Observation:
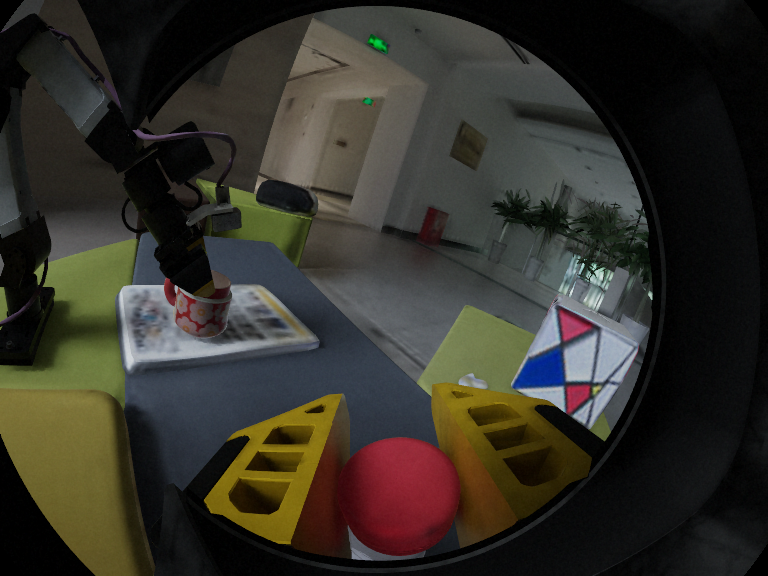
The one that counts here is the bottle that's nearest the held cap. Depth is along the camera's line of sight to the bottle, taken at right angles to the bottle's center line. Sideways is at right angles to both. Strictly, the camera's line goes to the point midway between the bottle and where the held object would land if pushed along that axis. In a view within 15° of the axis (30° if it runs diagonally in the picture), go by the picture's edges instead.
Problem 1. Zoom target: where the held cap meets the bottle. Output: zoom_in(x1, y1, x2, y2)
zoom_in(280, 366, 490, 576)
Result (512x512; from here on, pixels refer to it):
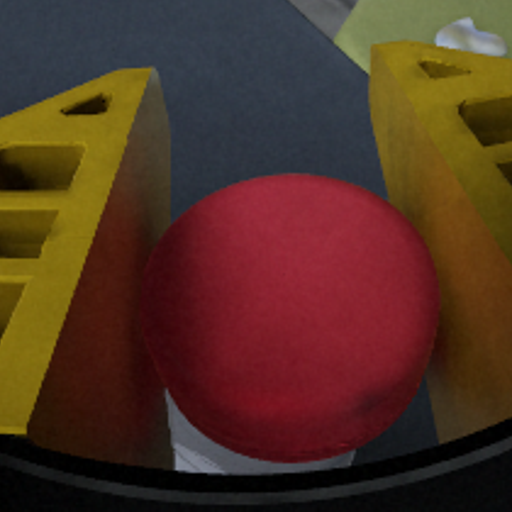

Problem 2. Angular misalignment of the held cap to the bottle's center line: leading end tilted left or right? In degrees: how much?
14° right

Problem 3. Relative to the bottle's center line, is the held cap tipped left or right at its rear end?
left

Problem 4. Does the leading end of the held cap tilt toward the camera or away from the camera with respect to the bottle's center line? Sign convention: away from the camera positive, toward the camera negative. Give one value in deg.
18

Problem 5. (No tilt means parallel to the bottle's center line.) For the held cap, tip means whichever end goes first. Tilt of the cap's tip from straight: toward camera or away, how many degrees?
Away, 18°

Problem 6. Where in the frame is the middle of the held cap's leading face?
[293, 344]

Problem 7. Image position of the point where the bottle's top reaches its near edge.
[216, 449]

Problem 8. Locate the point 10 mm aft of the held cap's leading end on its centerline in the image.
[290, 309]

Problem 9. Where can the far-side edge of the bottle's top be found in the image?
[322, 303]

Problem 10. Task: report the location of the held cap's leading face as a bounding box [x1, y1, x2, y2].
[160, 239, 427, 463]

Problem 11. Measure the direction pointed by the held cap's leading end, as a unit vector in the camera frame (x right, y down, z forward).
[0.07, 0.89, 0.44]

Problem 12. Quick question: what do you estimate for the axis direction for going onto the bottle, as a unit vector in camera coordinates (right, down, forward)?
[-0.30, 0.90, 0.30]

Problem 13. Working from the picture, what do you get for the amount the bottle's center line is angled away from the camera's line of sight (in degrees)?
35

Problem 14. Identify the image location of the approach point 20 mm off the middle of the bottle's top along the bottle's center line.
[335, 285]

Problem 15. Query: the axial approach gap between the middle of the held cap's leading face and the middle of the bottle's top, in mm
7

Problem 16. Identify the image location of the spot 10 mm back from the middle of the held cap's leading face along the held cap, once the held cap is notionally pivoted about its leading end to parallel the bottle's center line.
[324, 300]

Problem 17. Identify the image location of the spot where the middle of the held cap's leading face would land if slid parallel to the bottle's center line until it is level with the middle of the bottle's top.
[274, 371]
